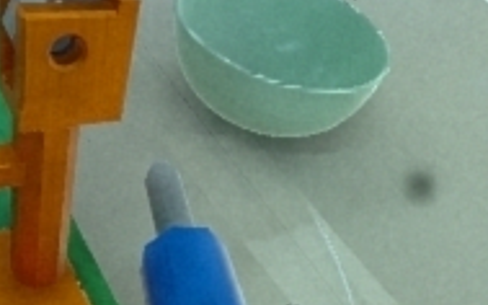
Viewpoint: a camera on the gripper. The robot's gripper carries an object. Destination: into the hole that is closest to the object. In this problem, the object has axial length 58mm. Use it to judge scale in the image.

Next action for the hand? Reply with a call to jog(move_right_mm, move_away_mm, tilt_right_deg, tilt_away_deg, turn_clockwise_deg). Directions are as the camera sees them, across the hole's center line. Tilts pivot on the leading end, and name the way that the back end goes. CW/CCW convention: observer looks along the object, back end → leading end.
jog(-3.2, -2.4, 10, 19, 0)
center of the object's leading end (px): [159, 168]
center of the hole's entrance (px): [67, 52]
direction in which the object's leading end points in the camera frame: [-0.18, -0.67, 0.72]
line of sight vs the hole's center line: 39°
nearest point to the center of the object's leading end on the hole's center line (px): [138, 170]
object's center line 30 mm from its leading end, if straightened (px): [244, 303]
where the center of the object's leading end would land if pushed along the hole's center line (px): [86, 52]
